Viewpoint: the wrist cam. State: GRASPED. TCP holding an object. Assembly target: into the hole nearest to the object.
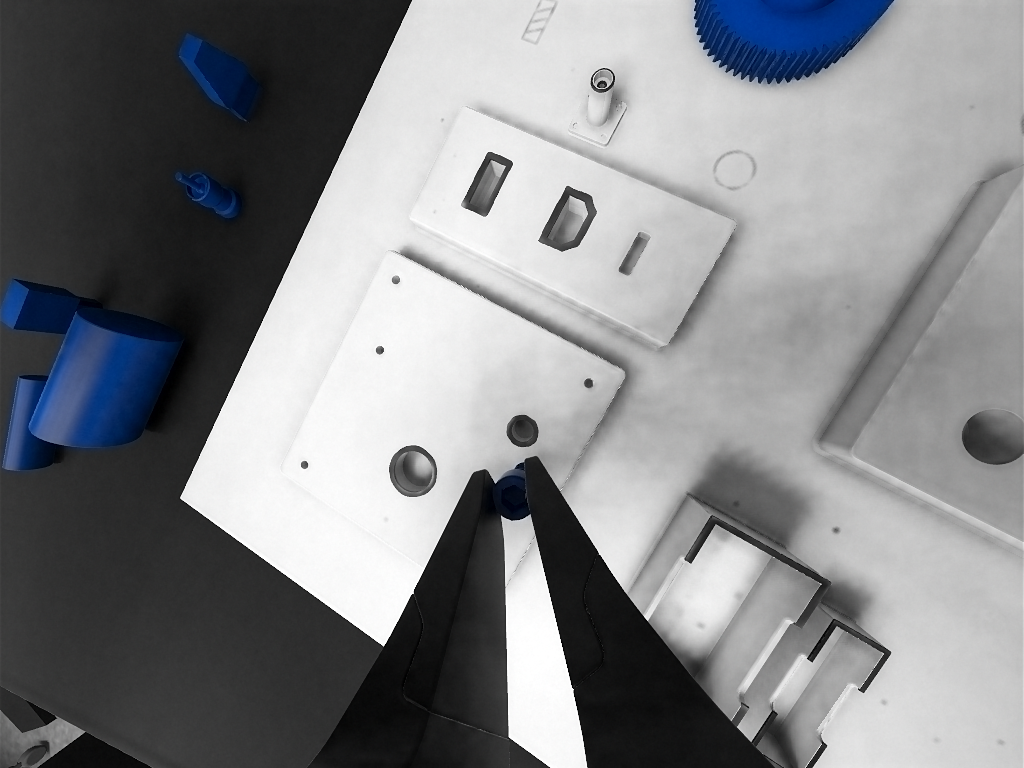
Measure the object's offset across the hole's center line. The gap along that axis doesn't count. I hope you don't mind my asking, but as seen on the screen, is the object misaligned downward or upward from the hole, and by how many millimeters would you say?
Downward, 14.6 mm
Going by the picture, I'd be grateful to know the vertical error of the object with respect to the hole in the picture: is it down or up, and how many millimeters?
Down, 14.6 mm
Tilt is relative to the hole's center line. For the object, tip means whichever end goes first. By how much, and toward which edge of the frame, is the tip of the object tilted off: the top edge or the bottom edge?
1.9° toward the bottom edge
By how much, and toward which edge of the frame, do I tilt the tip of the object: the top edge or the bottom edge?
1.9° toward the top edge
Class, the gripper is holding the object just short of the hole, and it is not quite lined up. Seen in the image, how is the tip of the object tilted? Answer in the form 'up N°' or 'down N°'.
down 1.9°
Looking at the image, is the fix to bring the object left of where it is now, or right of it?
The fix is to bring it left.
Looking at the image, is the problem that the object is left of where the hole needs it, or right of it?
It's right of it.
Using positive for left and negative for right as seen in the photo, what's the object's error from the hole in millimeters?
-1.6 mm
